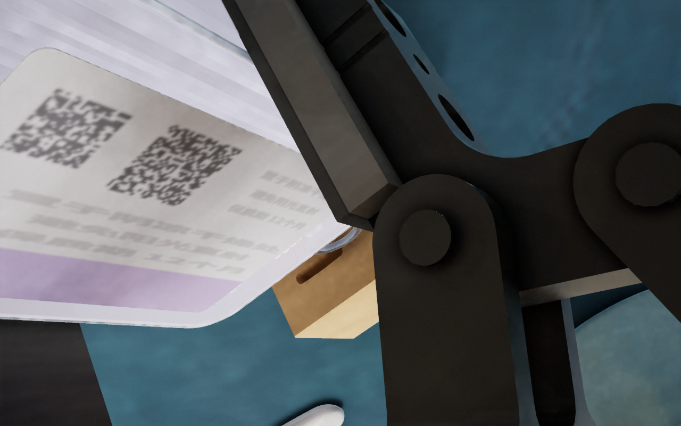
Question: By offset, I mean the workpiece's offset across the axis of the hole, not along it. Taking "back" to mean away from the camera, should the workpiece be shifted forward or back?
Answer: back

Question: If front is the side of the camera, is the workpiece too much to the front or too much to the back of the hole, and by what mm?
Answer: Too much to the front, 7.6 mm.

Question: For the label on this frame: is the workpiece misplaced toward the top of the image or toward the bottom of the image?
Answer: Top
